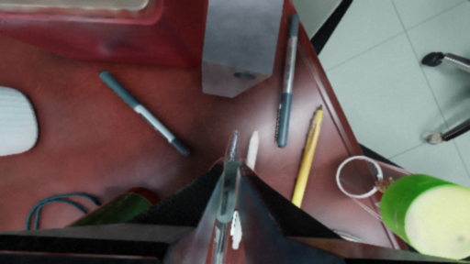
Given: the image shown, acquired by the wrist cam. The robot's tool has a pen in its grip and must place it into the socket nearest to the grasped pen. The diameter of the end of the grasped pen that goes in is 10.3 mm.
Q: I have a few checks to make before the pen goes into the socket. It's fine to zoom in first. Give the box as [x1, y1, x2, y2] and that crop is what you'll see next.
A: [110, 60, 310, 260]
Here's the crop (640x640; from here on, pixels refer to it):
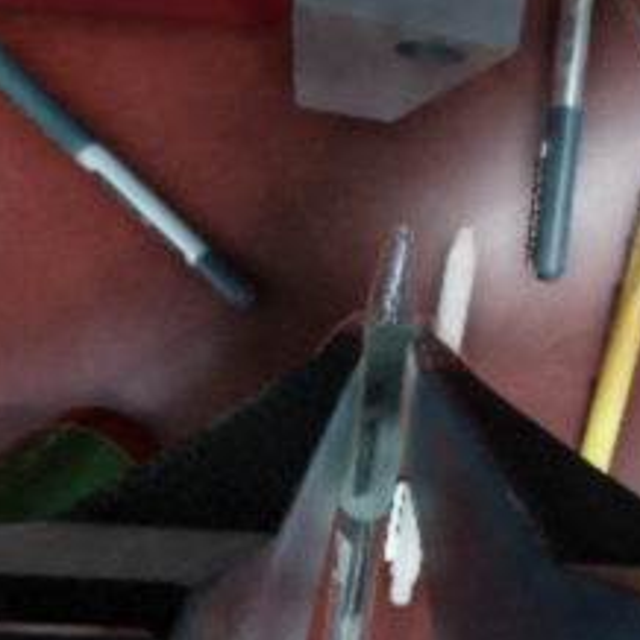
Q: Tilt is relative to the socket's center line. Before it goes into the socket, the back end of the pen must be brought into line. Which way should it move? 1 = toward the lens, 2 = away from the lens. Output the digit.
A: 1
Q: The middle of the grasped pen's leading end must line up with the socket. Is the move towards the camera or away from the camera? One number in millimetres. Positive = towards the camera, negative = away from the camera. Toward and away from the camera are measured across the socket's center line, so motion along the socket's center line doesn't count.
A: 0.1
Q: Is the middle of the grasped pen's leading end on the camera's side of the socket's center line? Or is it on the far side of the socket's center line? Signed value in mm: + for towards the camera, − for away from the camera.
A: -0.1
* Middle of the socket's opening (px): (429, 53)
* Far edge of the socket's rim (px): (428, 63)
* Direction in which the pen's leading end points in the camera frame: [0.13, -0.97, -0.19]
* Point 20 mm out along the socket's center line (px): (412, 172)
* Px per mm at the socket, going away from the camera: 1.7
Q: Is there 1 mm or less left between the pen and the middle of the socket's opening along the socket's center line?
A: No
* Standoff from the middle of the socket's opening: 29.2 mm
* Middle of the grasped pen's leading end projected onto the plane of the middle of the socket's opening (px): (427, 53)
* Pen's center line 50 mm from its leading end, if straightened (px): (364, 495)
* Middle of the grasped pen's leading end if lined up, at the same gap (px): (405, 225)
